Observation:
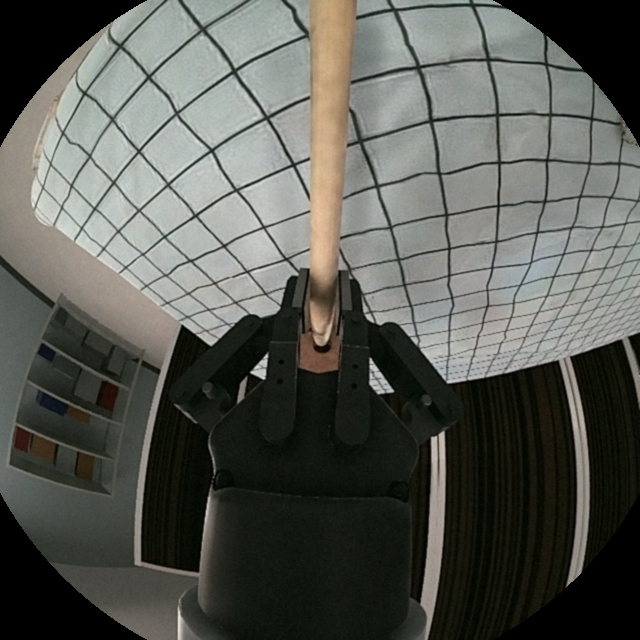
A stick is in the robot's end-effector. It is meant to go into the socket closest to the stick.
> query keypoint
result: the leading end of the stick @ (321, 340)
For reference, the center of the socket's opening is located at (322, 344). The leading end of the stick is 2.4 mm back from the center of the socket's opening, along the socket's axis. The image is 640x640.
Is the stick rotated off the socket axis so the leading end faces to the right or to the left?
Left
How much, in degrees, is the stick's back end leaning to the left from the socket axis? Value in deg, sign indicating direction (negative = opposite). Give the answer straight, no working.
-2
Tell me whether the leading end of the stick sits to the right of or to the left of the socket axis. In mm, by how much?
0.7 mm left
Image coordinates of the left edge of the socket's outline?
(312, 344)
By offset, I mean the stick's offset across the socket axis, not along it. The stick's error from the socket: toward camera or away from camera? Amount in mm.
Away from camera, 2.3 mm.
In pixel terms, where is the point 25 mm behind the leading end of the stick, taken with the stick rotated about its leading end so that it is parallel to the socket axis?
(321, 325)
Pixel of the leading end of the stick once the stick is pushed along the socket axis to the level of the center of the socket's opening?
(321, 342)
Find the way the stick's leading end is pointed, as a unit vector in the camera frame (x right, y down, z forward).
[-0.02, 0.59, 0.80]
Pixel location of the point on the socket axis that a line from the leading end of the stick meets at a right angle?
(322, 343)
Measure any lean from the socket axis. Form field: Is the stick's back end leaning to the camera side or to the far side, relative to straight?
The back end leans 4° to the far side.
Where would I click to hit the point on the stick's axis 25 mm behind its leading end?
(322, 323)
